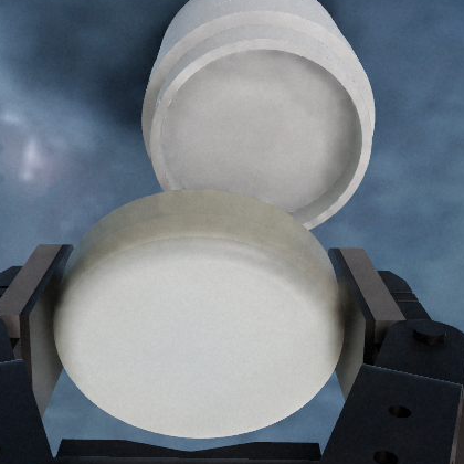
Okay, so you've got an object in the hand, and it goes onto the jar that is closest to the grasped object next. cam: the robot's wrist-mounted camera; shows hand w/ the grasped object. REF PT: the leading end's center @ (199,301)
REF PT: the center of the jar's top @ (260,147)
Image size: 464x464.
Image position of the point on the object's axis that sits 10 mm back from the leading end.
(198,337)

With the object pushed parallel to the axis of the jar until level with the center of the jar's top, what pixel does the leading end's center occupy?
(201,266)

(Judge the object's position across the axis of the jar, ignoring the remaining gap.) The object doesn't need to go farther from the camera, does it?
No, it doesn't.

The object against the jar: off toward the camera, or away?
away

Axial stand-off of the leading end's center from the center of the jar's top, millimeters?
12.1 mm

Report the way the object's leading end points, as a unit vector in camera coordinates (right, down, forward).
[0.01, -0.53, 0.85]

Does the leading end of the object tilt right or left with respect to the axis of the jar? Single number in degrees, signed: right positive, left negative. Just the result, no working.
-0.2

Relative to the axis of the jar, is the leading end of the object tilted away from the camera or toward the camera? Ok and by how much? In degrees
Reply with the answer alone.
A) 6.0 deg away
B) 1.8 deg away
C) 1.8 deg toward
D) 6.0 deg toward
D

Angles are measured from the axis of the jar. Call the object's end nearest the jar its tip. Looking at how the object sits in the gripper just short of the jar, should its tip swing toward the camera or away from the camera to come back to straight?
Its tip should swing 6.0° away from the camera.
